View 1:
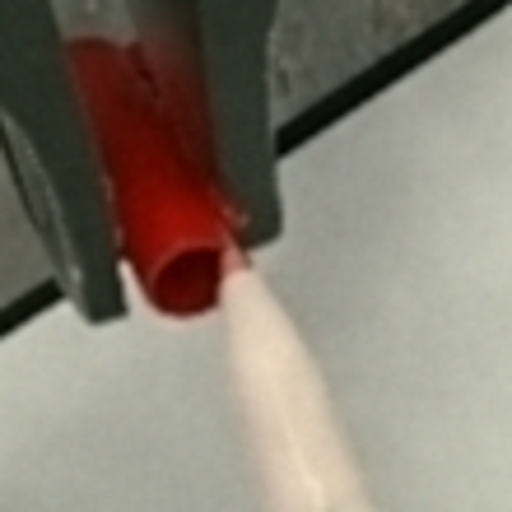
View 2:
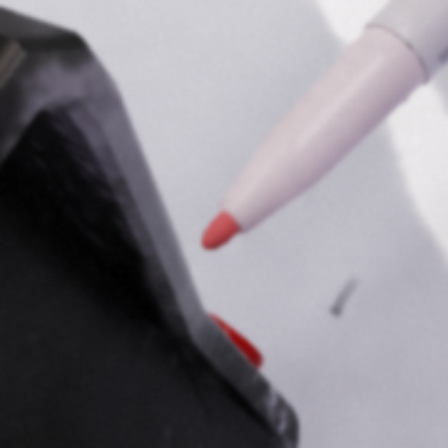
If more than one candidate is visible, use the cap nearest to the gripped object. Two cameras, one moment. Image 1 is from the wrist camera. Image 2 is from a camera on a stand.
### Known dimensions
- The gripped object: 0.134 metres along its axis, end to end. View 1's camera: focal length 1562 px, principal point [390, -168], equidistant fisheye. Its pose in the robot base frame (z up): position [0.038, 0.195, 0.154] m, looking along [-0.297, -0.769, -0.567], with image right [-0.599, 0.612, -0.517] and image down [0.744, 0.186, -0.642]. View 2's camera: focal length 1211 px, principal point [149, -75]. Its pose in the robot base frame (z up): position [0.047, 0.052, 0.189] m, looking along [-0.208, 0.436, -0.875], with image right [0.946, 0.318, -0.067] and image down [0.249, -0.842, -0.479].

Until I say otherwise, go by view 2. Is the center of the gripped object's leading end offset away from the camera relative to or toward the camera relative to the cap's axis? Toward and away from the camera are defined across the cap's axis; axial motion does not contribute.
toward
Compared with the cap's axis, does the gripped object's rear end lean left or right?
right
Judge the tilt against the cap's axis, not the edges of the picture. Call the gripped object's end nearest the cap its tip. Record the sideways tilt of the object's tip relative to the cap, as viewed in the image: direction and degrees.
Left, 9.7°
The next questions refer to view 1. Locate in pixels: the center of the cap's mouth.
[193, 281]
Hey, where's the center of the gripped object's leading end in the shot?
[231, 251]
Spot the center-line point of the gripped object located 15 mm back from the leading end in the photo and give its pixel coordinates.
[272, 373]
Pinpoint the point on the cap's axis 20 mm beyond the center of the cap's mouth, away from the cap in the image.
[265, 417]
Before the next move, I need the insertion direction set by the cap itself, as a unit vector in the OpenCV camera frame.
[-0.42, -0.41, 0.81]
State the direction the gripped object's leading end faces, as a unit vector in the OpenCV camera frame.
[-0.31, -0.54, 0.78]
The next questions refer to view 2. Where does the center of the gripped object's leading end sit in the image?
[203, 247]
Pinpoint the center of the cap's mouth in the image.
[224, 331]
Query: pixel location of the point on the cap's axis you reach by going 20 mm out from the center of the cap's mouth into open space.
[321, 186]
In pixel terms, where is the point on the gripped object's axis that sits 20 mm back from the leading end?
[323, 126]
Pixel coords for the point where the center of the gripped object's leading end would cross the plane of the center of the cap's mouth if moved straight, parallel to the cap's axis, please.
[175, 287]
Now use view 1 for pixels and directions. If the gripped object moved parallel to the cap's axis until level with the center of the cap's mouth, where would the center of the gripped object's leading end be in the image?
[212, 218]
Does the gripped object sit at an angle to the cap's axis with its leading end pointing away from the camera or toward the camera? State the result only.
toward
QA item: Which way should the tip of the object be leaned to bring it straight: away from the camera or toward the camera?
The tip should be leaned 5.7° away from the camera.
